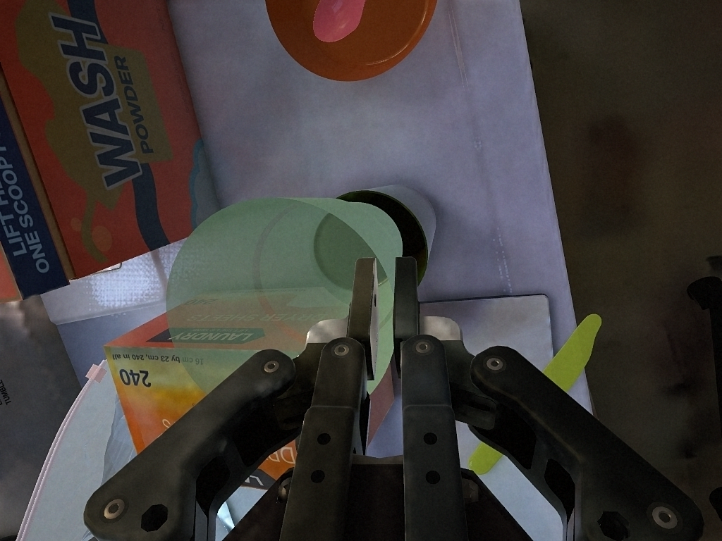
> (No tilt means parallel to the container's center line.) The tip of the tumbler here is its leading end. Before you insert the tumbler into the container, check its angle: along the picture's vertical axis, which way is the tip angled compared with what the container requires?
Down
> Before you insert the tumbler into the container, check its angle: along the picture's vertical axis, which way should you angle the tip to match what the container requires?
Up
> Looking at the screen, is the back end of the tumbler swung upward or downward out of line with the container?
upward
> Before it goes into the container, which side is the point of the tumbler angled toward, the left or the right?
It's angled toward the left.
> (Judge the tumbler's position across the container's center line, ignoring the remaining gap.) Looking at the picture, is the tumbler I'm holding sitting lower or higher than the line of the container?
higher
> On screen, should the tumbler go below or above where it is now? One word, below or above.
below
